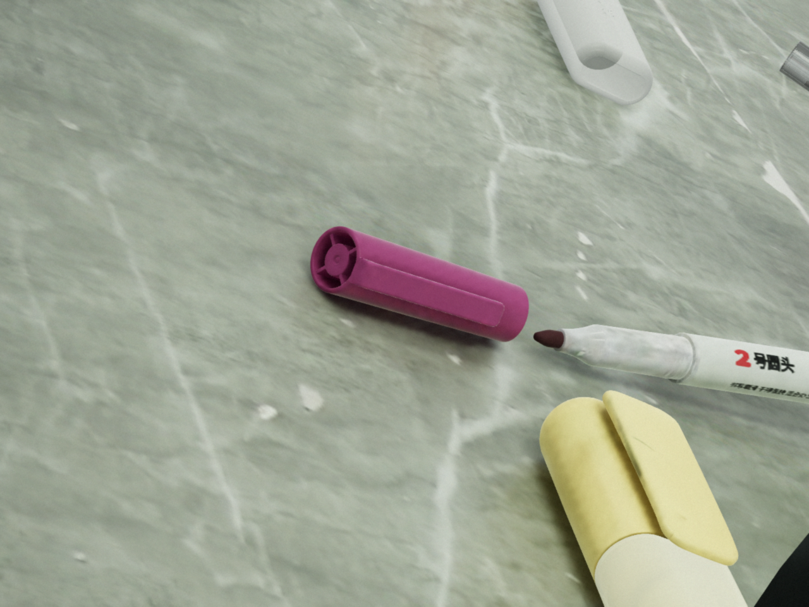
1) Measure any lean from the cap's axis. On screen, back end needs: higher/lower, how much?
Lower, 7°
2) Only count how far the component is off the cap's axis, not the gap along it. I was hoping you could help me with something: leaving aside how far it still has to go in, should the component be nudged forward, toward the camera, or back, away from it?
back
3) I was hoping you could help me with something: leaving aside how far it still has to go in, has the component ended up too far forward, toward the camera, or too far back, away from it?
forward
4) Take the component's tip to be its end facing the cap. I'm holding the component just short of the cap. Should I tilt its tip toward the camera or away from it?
Toward the camera.
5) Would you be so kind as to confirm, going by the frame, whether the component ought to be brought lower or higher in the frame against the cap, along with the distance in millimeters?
Higher, 2.6 mm
